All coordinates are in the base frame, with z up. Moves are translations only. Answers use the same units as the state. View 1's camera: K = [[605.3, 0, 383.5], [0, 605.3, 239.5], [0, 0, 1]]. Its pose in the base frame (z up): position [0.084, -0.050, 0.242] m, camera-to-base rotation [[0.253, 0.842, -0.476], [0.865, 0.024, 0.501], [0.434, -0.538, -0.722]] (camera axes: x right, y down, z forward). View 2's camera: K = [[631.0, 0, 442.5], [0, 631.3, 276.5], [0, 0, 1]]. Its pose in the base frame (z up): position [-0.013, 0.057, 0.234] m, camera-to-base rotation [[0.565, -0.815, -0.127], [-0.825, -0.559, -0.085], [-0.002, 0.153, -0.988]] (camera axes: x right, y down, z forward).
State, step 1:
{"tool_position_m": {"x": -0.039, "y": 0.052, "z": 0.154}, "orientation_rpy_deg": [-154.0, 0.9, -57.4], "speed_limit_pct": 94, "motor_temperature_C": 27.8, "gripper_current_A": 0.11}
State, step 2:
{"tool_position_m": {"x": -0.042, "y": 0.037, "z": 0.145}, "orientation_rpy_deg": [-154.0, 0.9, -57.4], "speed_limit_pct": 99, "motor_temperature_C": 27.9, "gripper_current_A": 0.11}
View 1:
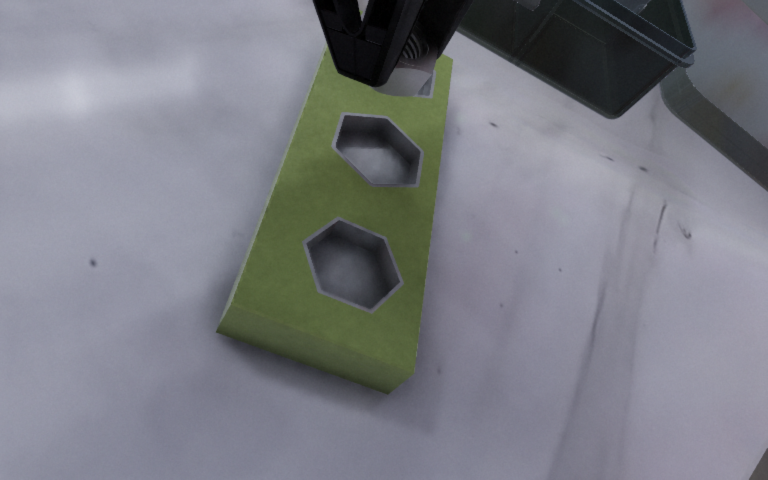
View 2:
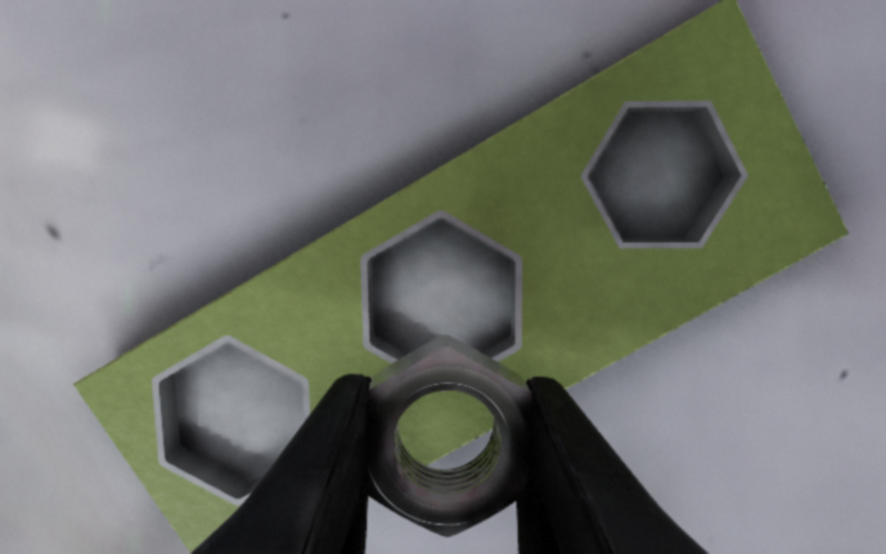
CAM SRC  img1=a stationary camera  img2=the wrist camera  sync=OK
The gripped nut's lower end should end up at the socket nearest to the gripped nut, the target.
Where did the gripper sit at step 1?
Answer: {"x": -0.039, "y": 0.052, "z": 0.154}

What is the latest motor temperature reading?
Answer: 27.9 C

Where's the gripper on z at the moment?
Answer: 0.145
